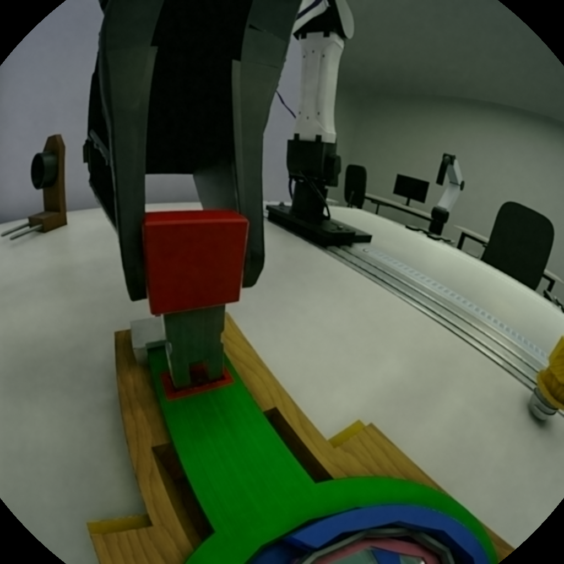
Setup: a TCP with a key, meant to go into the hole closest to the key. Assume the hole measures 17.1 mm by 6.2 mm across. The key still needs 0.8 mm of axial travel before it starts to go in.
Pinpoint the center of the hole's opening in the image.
(196, 378)
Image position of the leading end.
(197, 382)
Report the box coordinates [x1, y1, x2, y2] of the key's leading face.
[175, 373, 220, 391]
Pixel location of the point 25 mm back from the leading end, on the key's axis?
(193, 320)
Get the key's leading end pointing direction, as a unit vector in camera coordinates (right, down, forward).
[-0.17, 0.88, 0.44]
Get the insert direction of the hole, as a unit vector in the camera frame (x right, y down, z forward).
[-0.15, 0.88, 0.44]
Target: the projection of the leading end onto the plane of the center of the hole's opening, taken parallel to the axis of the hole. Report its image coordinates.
(198, 383)
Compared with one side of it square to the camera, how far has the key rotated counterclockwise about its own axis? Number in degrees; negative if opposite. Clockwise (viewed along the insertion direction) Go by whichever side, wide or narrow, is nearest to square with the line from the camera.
14
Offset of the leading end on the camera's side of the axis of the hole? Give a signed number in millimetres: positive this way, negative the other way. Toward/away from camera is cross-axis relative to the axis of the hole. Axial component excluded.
2.3
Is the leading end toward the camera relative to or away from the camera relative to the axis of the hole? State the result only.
toward
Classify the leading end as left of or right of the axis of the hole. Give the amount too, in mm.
right, 0.3 mm
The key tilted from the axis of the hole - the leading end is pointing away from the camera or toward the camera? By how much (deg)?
0 degrees
